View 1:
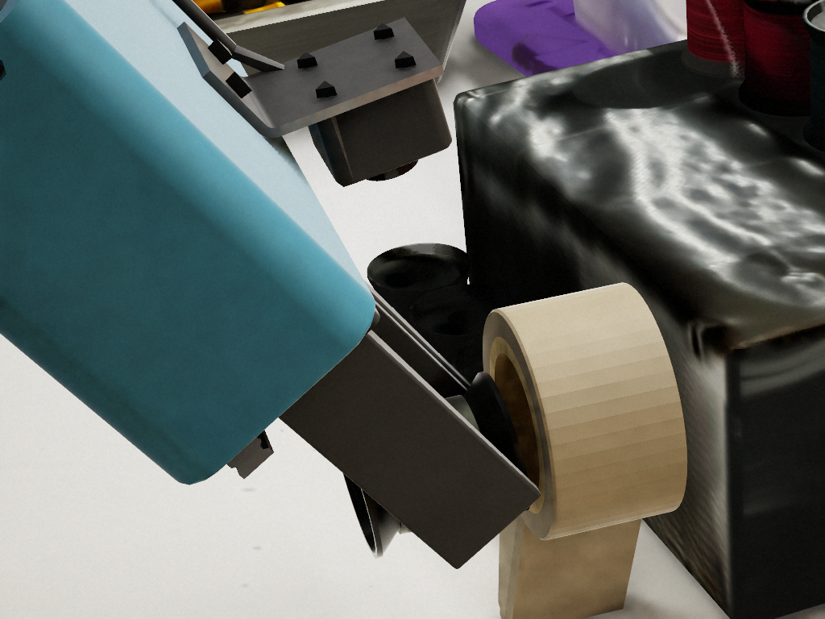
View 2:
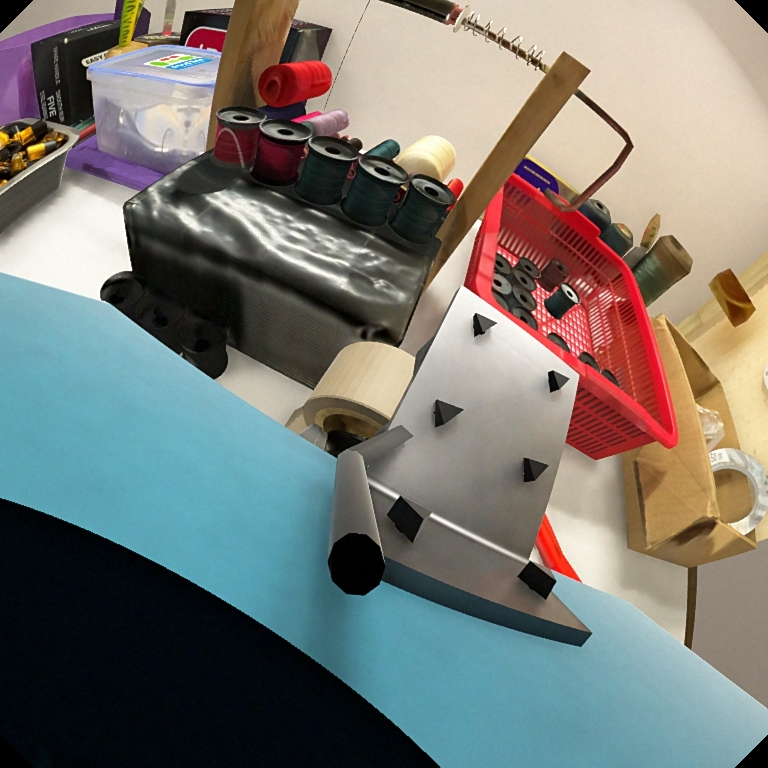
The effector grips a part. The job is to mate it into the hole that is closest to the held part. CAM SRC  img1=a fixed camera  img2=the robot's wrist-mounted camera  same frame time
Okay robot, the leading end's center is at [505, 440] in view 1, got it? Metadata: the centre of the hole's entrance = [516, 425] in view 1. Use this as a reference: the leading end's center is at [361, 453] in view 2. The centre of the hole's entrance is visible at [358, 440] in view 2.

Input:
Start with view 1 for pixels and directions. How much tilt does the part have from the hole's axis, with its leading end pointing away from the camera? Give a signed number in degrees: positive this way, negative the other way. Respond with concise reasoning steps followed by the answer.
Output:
If it were straight, the part would be seen about 78° from end-on
It's seen about 81° from end-on
Its tail end leans 81 - 78 = 3° further from the camera, so its leading end points nearer to the camera
Answer: -3
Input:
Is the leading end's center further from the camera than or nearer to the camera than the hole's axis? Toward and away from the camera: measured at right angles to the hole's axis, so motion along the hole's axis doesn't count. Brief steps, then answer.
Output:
View 1: leading end at [505, 440], hole at [516, 425]
View 2: leading end at [361, 453], hole at [358, 440]
Let g be the gap along the axis, d the offset away from view 1's camera, and s the offset downward in view 1
s ≈ 2.7 mm
In view 1 it looks 3.0 mm out along the axis: 0.98 g + 0.22 d = 3.0
In view 2 it looks 3.3 mm across the axis (right is positive): -0.91 d + 0.42 s = 3.3
Solving: g = 3.6 mm, d = -2.4 mm
Answer: Nearer
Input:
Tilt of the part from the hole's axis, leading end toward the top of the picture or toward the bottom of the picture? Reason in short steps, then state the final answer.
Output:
Leading end at [505, 440]
30 mm back along its center line: [372, 482]
If it were straight, that would be at [369, 470]
The difference has a component of 12.6 px toward the bottom of the picture
At about 4.75 px/mm, that's 12.6 / 4.75 = 2.7 mm
Its tail end leans asin(2.7 / 30) = 5° that way, so its leading end points toward the top of the picture
Answer: Up
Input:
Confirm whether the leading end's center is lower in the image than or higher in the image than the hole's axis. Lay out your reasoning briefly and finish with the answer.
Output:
Leading end at [505, 440], hole at [516, 425]
Gap along the axis ≈ 3.6 mm
Pushed straight in, it lands at [521, 436]
Its miss has a component of 12.6 px toward the bottom of the picture
Scale that way ≈ 4.68 px/mm
Offset = 12.6 / 4.68 = 2.7 mm
Answer: Lower
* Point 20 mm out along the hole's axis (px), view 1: [427, 444]
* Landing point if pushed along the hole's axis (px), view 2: [365, 445]
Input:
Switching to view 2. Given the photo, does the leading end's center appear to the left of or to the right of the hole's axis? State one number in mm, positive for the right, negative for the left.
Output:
3.3
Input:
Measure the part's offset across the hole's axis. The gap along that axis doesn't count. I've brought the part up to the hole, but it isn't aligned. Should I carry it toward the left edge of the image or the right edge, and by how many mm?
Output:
The left edge, 3.3 mm
